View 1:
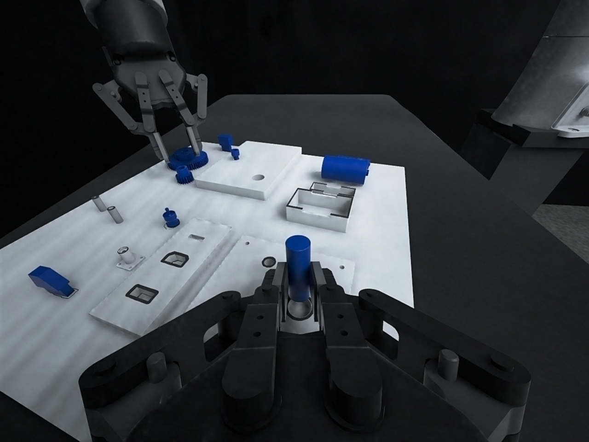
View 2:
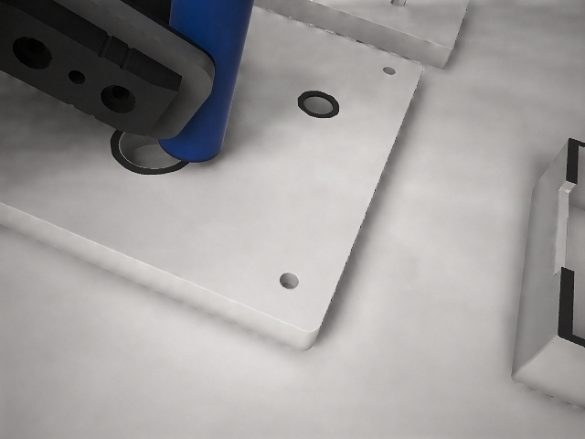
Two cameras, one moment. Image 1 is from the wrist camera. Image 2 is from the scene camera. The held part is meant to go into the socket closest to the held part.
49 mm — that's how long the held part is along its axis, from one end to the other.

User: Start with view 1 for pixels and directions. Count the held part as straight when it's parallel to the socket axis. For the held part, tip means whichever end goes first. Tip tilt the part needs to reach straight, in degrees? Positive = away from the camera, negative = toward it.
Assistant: +5.5°
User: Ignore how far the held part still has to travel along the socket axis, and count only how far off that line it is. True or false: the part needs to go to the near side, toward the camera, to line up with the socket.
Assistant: True
